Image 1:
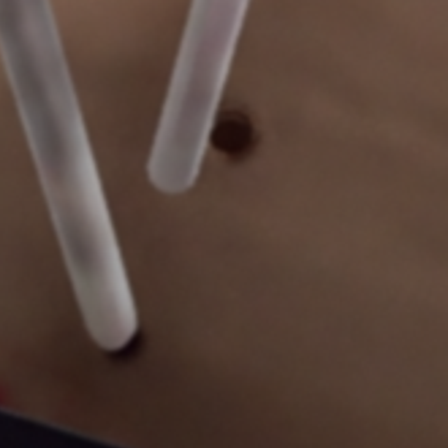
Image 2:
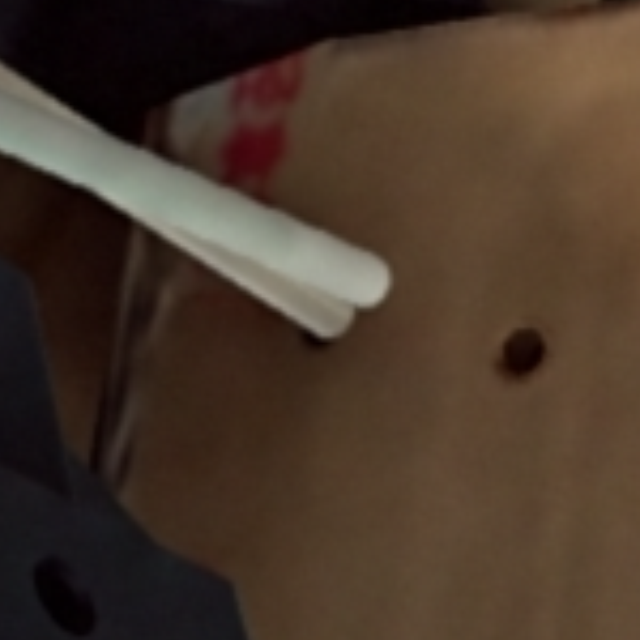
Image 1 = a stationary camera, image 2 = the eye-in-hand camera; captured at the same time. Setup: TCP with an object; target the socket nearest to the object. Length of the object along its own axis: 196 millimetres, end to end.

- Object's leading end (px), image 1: (171, 172)
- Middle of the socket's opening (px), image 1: (230, 132)
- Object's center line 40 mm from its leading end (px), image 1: (205, 52)
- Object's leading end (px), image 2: (372, 283)
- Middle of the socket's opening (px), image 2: (523, 350)
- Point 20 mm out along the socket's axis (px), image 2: (384, 276)
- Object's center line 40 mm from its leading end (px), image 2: (83, 155)
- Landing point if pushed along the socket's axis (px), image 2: (447, 323)
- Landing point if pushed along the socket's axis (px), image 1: (172, 201)
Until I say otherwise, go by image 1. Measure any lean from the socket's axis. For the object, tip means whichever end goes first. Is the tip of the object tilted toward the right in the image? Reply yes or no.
no
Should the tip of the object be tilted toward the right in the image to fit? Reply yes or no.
yes
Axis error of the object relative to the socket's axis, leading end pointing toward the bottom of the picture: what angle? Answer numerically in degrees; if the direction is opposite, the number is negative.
+1
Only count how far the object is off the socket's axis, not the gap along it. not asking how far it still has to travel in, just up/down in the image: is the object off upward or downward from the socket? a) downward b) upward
a
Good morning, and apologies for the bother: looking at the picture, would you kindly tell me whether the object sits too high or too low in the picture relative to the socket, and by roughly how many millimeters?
Too low, by 6.9 mm
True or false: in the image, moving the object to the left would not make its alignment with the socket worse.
False
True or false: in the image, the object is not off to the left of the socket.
False
